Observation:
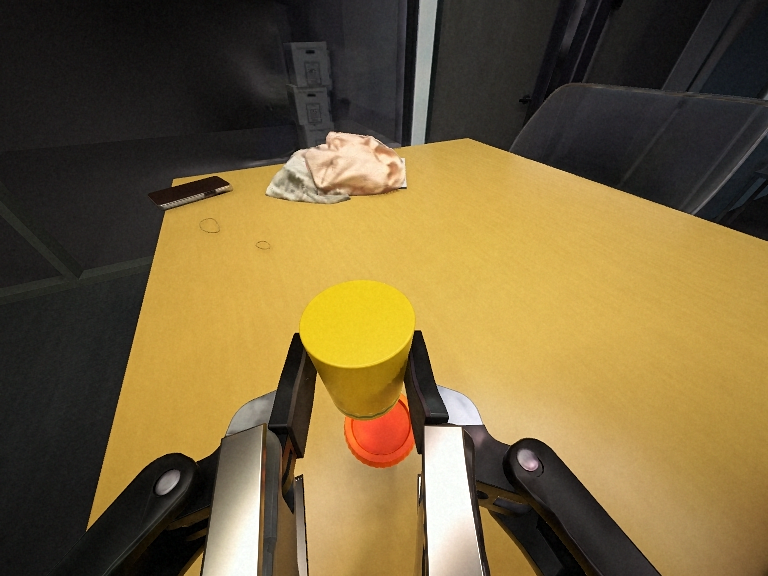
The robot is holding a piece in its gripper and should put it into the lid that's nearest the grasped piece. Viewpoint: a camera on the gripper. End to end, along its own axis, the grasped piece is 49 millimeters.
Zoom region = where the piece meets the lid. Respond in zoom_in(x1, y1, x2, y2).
zoom_in(250, 286, 540, 576)
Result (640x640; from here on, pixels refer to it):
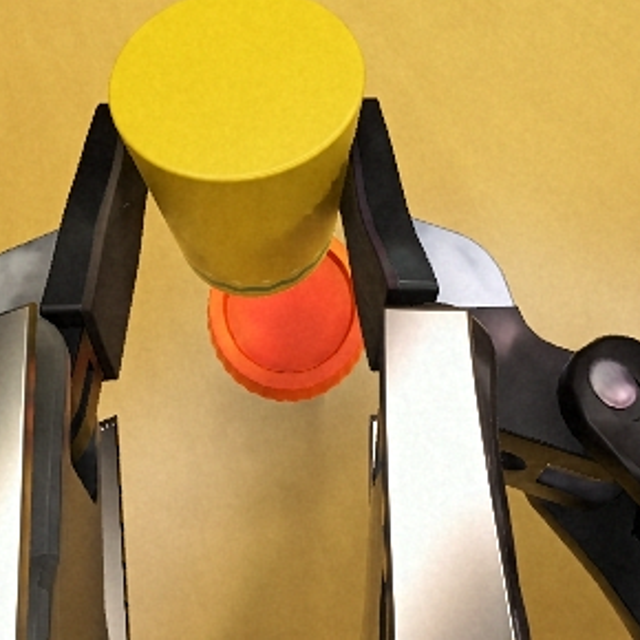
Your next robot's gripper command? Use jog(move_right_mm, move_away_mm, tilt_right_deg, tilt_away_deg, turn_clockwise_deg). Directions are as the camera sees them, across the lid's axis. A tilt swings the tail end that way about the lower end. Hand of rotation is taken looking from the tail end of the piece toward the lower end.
jog(7.2, 6.7, 1, 0, 0)
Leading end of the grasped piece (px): (257, 217)
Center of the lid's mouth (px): (289, 297)
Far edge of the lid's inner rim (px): (285, 234)
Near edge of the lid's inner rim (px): (293, 372)
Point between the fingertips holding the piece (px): (243, 130)
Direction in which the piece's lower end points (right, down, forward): [0.02, 0.74, 0.67]
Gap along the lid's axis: 61.5 mm
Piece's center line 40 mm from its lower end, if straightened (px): (247, 102)
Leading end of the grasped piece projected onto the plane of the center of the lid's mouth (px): (266, 323)
